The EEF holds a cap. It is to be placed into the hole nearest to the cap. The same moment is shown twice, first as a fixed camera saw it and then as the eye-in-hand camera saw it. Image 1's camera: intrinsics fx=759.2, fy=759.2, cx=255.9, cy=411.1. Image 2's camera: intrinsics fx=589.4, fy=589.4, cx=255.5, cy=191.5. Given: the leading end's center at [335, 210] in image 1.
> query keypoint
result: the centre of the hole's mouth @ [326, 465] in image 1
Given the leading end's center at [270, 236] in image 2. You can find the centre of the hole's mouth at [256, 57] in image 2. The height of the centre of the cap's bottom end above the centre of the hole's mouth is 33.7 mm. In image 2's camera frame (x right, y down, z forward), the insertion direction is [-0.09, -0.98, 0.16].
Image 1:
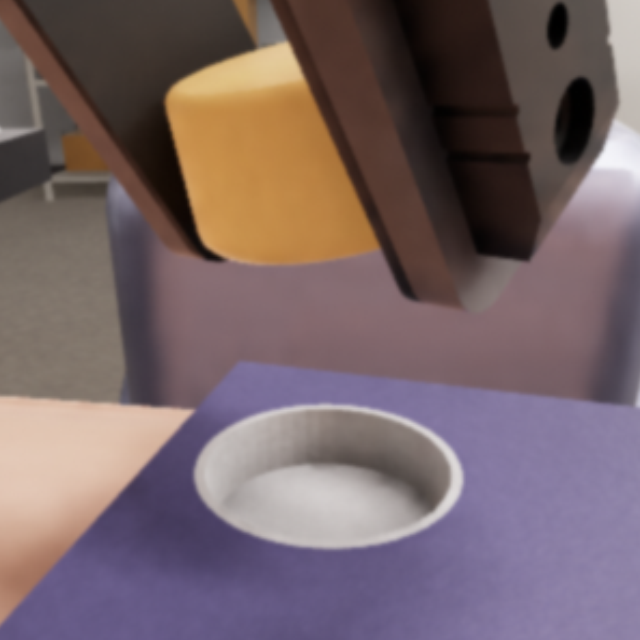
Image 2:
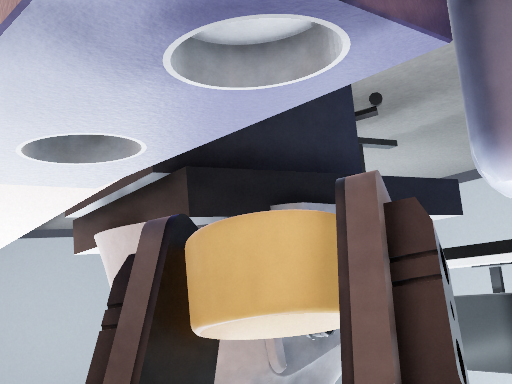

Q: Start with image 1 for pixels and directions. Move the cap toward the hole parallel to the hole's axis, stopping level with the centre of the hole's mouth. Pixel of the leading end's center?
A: [332, 466]
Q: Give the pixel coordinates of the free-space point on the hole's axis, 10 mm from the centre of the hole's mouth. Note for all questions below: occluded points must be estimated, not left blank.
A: [327, 398]
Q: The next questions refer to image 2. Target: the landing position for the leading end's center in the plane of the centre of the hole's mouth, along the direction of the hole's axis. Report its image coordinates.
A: [253, 59]
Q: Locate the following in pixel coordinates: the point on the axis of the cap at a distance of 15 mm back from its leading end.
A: [279, 319]
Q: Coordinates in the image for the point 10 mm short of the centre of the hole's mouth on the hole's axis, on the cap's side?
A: [261, 108]
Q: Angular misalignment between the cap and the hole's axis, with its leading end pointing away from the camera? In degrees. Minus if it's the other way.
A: 11.3
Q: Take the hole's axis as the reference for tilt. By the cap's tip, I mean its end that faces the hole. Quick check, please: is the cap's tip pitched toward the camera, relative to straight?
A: No
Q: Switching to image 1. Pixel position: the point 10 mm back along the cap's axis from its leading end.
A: [320, 118]
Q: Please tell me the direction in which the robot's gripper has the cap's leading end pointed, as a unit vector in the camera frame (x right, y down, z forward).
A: [0.22, 0.83, 0.52]
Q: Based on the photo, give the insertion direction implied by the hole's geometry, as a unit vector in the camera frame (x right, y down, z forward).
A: [0.04, 0.88, 0.47]
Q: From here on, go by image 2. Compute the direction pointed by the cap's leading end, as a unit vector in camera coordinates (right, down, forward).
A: [-0.09, -0.93, 0.35]
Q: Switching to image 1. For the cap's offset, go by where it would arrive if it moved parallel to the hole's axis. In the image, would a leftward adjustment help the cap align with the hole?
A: Yes
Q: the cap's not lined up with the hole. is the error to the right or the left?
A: to the right
